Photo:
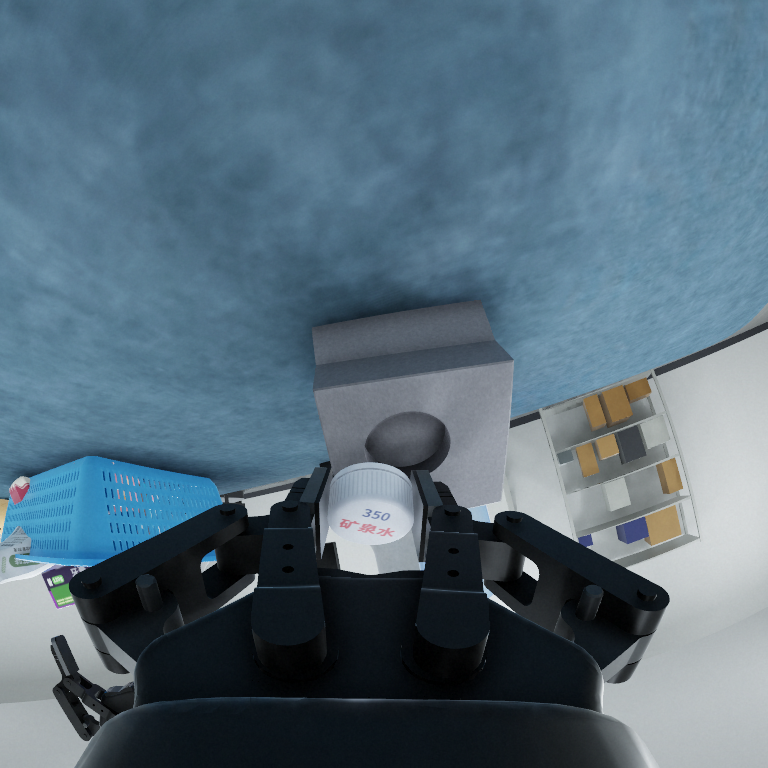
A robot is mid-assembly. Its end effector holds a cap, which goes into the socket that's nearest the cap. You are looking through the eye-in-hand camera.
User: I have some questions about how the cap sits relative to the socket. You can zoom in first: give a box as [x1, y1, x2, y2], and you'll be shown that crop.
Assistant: [240, 310, 550, 620]
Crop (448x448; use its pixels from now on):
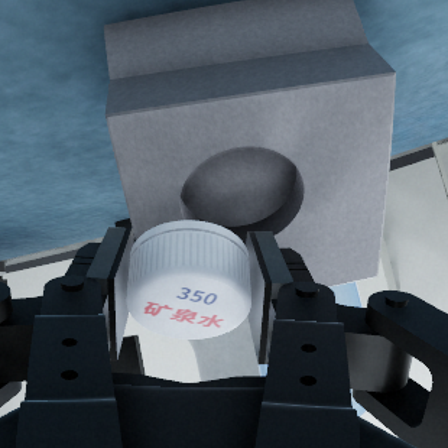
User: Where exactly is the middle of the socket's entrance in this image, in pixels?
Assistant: [243, 199]
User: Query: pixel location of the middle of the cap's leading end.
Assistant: [189, 260]
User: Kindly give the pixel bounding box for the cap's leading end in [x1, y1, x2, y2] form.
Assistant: [130, 219, 248, 294]
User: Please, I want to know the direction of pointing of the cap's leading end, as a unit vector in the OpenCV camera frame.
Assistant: [-0.01, -0.56, 0.83]
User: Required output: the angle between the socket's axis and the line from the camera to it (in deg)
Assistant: 39°
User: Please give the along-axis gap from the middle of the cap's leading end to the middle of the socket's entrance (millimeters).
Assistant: 20.4 mm
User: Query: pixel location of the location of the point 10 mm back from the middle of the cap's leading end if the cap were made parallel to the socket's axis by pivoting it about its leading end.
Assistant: [192, 285]
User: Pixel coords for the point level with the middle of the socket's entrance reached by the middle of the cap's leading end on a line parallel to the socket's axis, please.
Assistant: [184, 214]
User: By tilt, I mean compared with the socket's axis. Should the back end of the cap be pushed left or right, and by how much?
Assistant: Right, 6°
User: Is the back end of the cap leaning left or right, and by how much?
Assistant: Left, 6°
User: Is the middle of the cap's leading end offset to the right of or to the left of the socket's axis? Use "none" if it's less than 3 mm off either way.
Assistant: Left
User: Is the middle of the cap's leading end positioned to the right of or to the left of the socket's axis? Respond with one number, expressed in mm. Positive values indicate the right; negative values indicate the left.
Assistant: -18.4
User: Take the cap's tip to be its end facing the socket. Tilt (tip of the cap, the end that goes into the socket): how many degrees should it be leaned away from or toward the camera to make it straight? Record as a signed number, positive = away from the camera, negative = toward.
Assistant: 5°
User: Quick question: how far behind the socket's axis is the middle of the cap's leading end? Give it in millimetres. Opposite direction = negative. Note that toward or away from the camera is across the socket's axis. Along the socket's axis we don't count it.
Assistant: +1.7
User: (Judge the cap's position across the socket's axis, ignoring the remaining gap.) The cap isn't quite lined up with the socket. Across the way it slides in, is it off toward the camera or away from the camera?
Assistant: away
